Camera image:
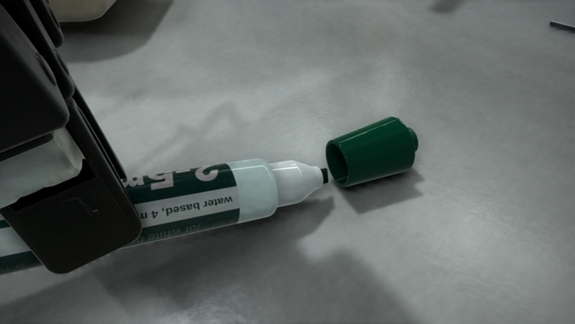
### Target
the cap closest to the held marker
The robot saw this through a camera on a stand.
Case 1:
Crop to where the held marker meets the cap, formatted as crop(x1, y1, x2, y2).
crop(230, 100, 380, 250)
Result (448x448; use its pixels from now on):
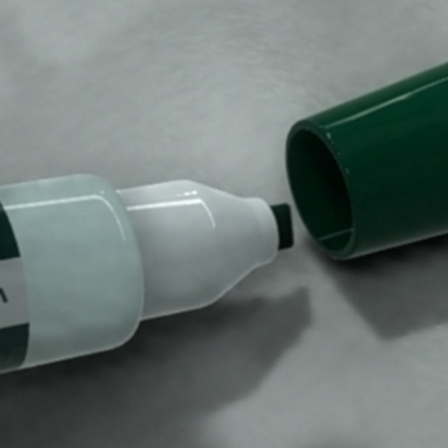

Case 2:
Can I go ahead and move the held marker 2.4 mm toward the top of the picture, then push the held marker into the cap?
Not yet. Tilt the held marker's rear end 7° toward the bottom of the picture and 6° further from the camera, pivoting on its leading end. Then make that move, and slide it straight in.

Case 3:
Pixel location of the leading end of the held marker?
[297, 222]

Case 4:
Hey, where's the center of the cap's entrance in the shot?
[319, 190]

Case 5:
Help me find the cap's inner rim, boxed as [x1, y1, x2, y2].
[288, 129, 352, 251]

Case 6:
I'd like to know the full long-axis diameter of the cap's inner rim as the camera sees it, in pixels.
127 px

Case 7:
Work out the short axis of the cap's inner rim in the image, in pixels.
52 px

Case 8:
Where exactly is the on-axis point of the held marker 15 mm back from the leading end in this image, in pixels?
[169, 245]

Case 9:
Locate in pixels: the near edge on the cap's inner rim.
[345, 181]

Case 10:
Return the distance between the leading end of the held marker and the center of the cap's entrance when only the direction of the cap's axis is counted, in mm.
3.1 mm

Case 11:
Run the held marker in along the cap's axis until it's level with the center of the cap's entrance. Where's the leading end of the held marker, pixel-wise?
[322, 213]

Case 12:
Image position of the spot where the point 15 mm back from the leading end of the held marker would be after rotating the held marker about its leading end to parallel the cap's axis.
[168, 265]
